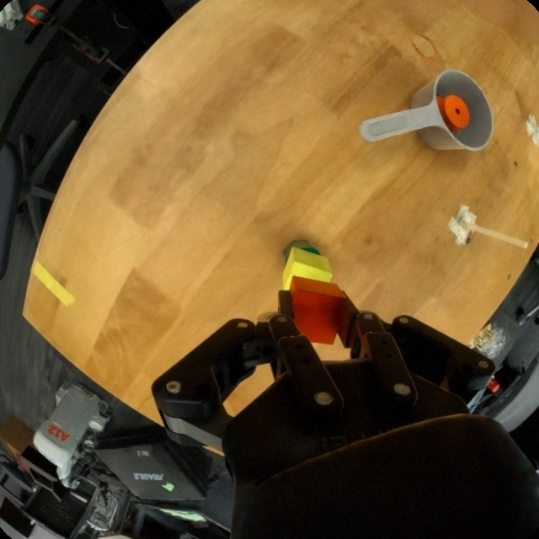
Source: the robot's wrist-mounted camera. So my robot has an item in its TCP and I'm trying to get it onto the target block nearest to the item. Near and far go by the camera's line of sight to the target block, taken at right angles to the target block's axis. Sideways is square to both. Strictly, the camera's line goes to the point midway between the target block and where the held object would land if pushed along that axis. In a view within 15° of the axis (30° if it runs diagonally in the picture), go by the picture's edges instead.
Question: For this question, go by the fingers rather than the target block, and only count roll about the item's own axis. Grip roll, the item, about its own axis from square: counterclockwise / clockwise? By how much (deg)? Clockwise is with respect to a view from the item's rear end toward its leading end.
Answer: Clockwise, 12°
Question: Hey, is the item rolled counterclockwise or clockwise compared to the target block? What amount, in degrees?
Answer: Counterclockwise, 6°
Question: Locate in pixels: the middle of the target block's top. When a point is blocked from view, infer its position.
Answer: (307, 283)
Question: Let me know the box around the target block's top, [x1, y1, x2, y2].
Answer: [282, 260, 333, 303]
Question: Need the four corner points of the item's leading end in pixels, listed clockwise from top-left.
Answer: (292, 274), (337, 283), (325, 324), (281, 317)
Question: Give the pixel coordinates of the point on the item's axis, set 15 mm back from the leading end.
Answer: (313, 310)
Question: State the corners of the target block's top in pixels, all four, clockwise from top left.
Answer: (293, 260), (333, 273), (320, 303), (282, 293)
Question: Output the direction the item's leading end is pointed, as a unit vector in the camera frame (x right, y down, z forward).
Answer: [-0.02, -0.28, 0.96]
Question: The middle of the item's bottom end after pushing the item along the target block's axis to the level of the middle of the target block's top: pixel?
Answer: (303, 284)
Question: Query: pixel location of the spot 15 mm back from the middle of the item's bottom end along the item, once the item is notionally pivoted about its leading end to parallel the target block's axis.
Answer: (313, 310)
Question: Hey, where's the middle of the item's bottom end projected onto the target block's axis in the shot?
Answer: (315, 299)
